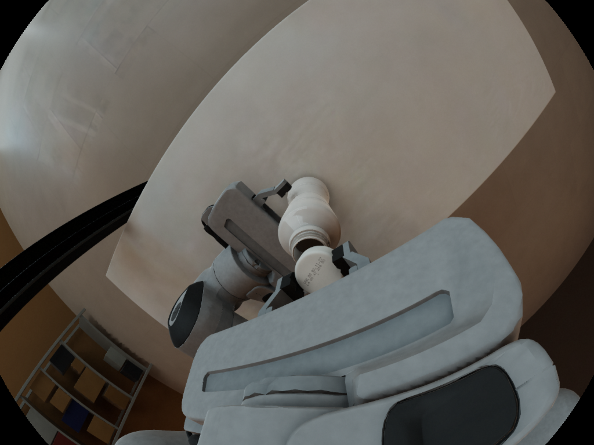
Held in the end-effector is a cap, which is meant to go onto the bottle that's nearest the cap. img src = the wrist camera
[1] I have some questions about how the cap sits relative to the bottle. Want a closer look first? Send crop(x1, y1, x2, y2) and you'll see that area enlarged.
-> crop(260, 210, 360, 310)
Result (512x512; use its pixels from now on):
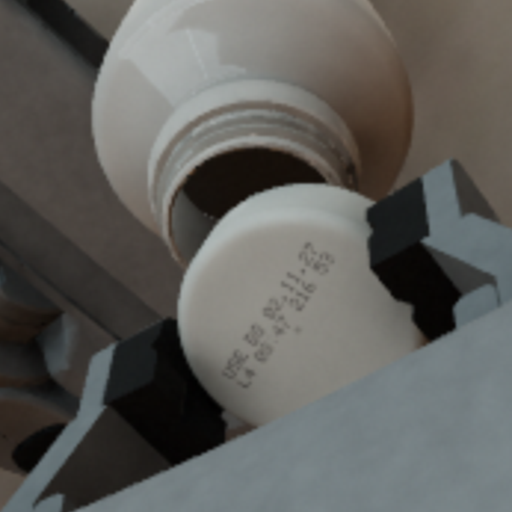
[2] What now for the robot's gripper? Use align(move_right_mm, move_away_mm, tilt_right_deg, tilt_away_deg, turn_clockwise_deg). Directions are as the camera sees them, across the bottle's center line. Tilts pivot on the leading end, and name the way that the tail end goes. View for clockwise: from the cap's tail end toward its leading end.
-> align(-8.8, 0.5, 12, 12, 0)
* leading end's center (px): [313, 299]
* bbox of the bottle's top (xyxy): [161, 140, 350, 301]
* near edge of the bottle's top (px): [249, 140]
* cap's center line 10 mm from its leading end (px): [302, 324]
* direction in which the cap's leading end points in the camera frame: [0.26, -0.20, 0.94]
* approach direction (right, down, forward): [0.04, -0.40, 0.92]
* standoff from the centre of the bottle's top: 25 mm
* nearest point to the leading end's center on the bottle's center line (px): [257, 305]
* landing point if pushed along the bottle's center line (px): [305, 218]
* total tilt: 17°
